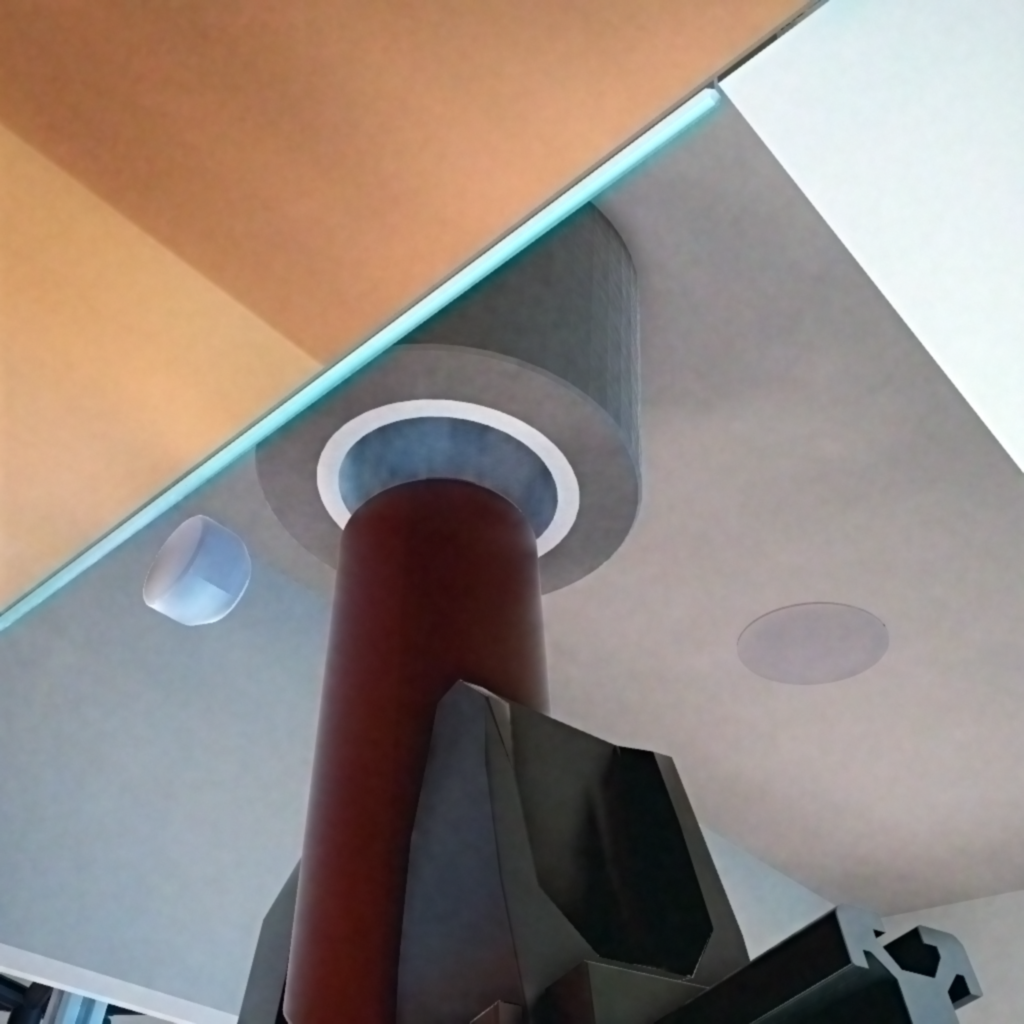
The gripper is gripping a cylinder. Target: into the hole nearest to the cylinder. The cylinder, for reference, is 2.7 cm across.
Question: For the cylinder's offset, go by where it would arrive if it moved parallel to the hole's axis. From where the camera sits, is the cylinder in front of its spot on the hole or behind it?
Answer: behind
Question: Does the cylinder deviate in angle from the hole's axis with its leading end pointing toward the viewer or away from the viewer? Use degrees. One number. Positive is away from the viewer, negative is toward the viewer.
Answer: 10
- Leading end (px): (438, 550)
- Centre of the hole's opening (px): (448, 495)
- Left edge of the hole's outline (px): (338, 479)
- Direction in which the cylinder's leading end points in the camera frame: [-0.04, -0.65, 0.76]
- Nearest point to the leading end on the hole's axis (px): (442, 533)
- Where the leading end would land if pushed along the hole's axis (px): (444, 512)
